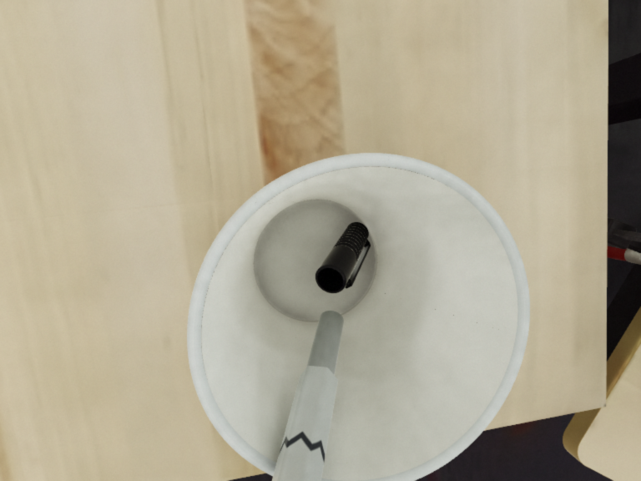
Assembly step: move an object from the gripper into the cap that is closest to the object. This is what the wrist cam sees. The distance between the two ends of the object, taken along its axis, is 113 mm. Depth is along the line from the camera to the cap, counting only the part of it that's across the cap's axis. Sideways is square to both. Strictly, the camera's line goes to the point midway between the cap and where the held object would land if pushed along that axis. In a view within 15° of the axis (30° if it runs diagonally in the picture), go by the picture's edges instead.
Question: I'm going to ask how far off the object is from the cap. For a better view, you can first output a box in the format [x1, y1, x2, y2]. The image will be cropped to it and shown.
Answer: [240, 210, 430, 400]
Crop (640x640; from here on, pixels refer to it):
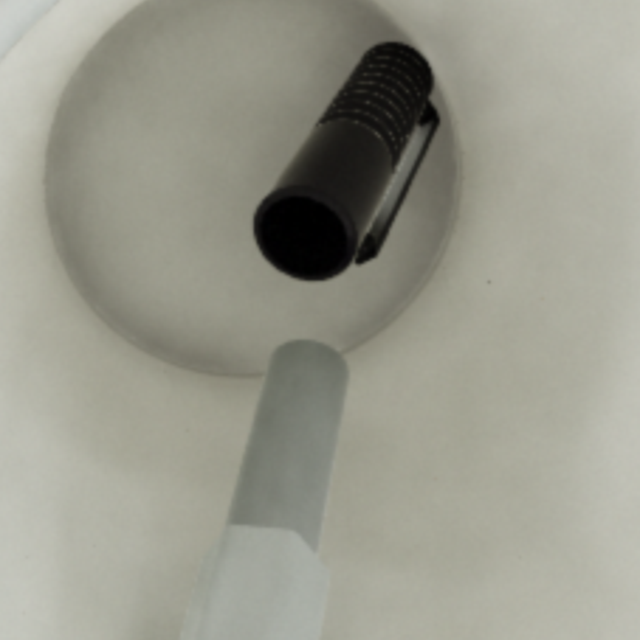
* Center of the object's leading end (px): [308, 372]
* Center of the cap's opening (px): [303, 236]
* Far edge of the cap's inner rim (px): [286, 269]
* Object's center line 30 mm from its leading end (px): [258, 597]
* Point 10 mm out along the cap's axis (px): [276, 282]
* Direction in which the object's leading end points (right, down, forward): [0.17, -0.48, 0.86]
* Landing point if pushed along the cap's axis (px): [339, 308]

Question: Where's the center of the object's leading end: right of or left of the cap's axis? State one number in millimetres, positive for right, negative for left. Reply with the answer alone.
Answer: +7

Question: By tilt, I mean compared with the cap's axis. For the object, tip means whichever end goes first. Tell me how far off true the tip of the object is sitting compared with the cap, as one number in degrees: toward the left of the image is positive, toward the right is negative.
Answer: 9°

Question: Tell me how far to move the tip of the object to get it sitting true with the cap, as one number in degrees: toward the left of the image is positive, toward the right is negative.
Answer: -9°

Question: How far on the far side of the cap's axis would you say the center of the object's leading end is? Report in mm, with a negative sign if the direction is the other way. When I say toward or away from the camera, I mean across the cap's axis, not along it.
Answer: +7

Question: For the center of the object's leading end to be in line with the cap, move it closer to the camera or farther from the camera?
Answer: Closer
